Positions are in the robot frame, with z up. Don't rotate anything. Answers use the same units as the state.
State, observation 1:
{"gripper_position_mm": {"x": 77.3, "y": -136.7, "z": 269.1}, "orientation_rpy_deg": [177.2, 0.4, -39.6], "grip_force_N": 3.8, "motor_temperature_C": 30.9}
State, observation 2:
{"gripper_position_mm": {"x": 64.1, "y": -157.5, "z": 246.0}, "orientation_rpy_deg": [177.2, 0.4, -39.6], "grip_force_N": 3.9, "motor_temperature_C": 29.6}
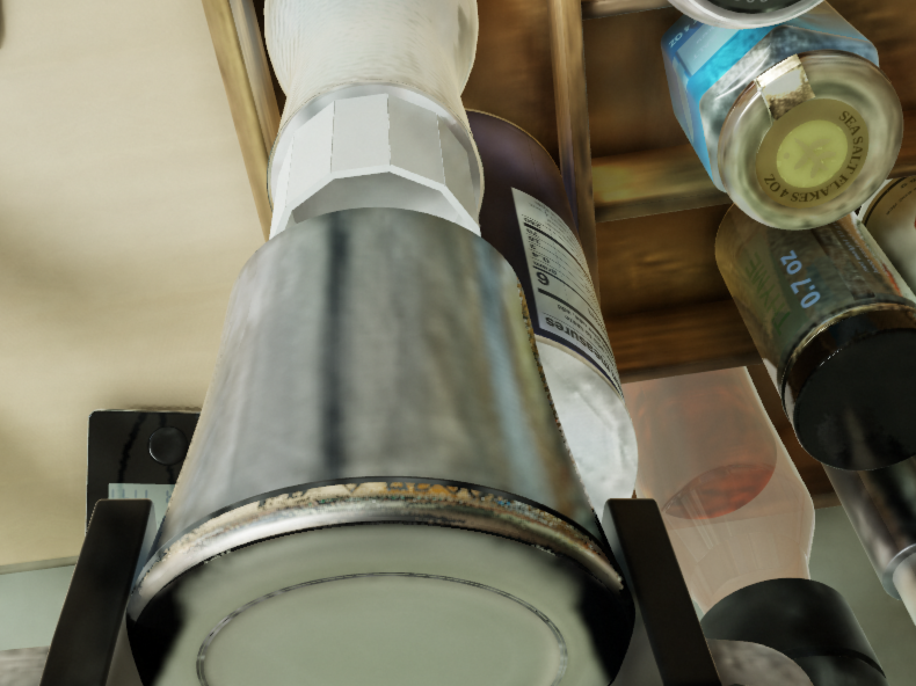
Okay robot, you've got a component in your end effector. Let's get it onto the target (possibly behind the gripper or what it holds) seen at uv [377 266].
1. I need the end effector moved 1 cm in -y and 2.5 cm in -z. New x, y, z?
{"x": 64.1, "y": -167.5, "z": 221.0}
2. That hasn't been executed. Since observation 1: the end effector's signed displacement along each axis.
{"x": -13.2, "y": -20.8, "z": -23.1}
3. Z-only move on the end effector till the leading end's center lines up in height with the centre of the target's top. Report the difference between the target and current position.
{"x": 0.0, "y": 0.0, "z": -39.3}
